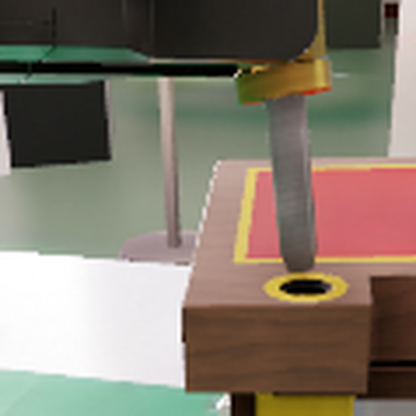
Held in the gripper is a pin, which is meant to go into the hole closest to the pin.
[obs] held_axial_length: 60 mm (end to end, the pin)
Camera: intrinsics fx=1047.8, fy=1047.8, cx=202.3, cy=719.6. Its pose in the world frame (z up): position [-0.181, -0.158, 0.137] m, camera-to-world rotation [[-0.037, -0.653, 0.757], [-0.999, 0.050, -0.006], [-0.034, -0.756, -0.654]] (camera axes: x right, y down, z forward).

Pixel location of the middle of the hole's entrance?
[305, 287]
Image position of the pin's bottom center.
[300, 271]
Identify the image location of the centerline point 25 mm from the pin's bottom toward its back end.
[284, 89]
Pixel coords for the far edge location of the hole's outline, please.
[306, 279]
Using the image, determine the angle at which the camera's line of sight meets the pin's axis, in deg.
84°
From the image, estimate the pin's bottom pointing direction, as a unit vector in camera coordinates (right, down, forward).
[0.14, 0.87, 0.47]
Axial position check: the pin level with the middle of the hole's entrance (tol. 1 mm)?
Yes
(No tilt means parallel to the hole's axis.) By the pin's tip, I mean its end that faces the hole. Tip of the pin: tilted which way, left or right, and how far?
7° to the right
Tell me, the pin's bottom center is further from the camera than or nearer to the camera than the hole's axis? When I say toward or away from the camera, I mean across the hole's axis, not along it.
Further
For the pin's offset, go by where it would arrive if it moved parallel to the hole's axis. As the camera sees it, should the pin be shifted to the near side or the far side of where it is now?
the near side
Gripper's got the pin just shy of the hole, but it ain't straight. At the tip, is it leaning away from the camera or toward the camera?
Toward
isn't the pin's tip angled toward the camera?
yes
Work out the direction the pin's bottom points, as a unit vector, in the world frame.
[-0.22, -0.10, -0.97]
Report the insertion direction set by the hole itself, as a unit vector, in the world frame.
[0.00, 0.00, -1.00]
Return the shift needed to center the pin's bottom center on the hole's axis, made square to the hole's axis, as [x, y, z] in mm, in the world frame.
[-4.4, -0.4, 0.0]
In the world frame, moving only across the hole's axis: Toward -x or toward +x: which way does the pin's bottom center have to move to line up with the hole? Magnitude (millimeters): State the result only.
-x, 4 mm
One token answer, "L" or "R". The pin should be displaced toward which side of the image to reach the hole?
R
